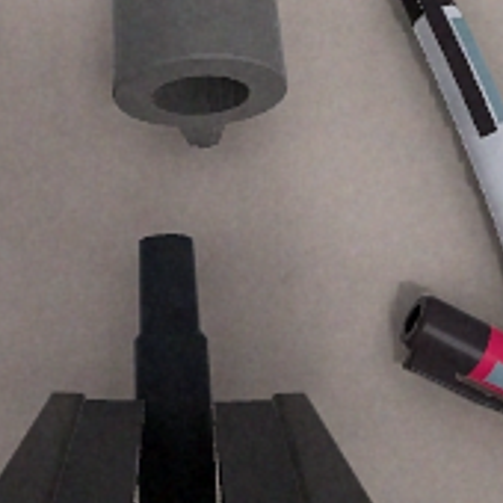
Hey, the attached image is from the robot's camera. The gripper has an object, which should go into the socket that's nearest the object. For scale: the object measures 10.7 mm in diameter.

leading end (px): (165, 241)
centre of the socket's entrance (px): (200, 96)
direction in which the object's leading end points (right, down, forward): [-0.04, -0.95, 0.32]
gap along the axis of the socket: 24 mm
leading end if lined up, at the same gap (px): (210, 246)
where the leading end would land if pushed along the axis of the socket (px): (158, 83)
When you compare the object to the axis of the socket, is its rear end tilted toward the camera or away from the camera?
toward
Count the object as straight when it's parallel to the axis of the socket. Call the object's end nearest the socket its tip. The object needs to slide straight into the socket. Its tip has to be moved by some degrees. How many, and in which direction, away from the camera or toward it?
4 degrees, toward the camera.
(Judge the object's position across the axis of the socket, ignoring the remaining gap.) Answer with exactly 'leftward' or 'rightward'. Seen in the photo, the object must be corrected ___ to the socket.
rightward
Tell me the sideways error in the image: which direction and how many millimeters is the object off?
Left, 6 mm
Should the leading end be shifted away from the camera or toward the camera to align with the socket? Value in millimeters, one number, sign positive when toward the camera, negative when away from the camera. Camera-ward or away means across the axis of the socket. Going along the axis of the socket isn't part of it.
-6
